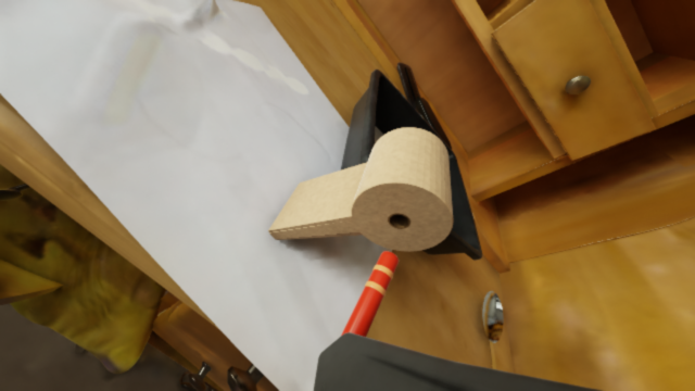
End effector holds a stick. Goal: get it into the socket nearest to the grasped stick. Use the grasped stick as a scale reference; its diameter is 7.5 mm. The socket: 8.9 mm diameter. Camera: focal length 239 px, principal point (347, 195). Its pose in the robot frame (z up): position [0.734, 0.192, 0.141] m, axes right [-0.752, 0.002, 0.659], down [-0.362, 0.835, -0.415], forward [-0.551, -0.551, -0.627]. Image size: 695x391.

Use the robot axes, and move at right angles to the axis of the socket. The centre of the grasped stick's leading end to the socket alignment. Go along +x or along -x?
-x
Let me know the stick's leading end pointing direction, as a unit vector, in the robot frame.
[-0.41, -0.87, 0.27]
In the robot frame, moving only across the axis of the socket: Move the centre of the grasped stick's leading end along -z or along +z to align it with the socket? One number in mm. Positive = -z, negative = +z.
3
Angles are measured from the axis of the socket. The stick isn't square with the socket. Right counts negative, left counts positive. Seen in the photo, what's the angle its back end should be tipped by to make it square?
-14°
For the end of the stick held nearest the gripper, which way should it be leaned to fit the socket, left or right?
right
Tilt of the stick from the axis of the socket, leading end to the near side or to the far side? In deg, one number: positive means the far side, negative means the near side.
-8
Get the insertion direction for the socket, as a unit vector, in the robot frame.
[-0.35, -0.94, 0.00]
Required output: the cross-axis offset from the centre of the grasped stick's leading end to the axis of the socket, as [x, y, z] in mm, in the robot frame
[-4.2, 1.6, -2.9]
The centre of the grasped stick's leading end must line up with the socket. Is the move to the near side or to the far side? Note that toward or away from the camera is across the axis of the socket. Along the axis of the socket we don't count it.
Far side
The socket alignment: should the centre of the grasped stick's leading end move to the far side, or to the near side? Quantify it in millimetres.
5 mm to the far side
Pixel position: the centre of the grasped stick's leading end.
(391, 255)
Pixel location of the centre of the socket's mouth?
(399, 221)
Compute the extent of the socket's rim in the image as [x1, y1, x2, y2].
[389, 214, 408, 227]
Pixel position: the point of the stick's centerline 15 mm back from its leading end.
(374, 290)
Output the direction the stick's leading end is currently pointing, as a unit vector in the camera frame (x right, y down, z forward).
[0.48, -0.69, 0.54]
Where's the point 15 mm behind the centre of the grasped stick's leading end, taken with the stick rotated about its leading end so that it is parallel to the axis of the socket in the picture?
(385, 291)
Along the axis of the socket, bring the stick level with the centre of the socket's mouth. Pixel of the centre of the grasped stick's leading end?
(397, 213)
